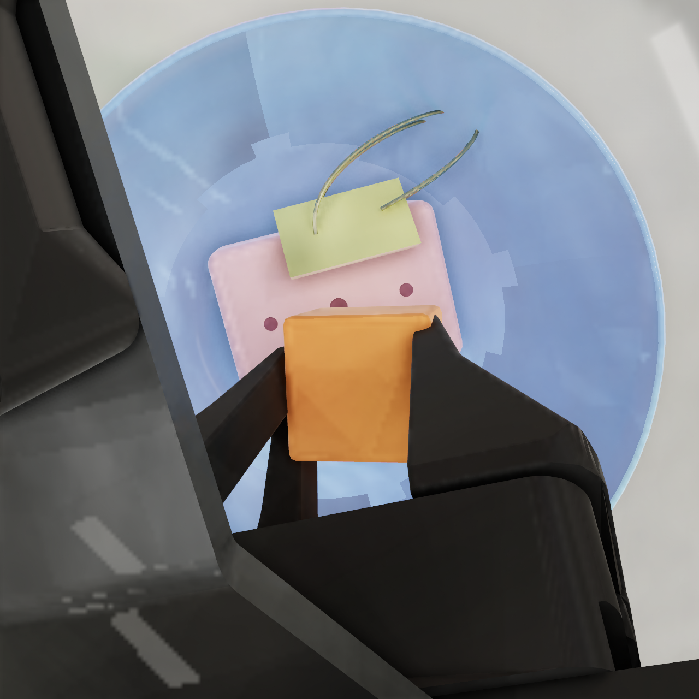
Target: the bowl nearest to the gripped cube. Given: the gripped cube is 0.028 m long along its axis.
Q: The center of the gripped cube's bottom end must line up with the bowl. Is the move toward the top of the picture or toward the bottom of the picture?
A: up

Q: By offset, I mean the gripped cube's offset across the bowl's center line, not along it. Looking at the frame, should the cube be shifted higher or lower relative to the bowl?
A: Higher

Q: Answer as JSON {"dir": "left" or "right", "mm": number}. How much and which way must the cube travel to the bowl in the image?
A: {"dir": "left", "mm": 6}

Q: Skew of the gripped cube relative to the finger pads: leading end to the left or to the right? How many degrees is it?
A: 0.4° right

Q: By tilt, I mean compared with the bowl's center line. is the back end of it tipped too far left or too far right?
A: left

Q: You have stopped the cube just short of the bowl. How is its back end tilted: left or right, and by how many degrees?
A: Left, 16.8°

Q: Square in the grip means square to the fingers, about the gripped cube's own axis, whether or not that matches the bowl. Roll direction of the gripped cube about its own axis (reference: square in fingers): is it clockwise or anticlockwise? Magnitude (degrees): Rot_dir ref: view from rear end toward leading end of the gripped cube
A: 12.1° clockwise

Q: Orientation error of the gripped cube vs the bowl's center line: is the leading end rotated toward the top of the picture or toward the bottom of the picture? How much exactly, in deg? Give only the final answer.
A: 1.3° down

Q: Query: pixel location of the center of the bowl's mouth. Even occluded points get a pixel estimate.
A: (349, 353)

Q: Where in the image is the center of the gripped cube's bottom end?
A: (379, 369)

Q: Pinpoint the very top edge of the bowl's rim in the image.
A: (350, 16)

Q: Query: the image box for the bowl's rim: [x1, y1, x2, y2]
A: [16, 18, 656, 656]

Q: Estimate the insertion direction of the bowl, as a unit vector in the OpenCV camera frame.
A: [-0.10, -0.14, 0.99]

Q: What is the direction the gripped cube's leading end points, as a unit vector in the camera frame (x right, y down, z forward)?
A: [0.19, -0.11, 0.97]

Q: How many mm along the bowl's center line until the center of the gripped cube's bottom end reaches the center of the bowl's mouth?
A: Can't tell exactly when looking along the axis: roughly 4 to 24 mm. A look from the side would help.

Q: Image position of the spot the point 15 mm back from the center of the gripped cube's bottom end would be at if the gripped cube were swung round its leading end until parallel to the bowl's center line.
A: (390, 381)

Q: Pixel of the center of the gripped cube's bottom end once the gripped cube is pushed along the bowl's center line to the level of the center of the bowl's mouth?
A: (375, 364)
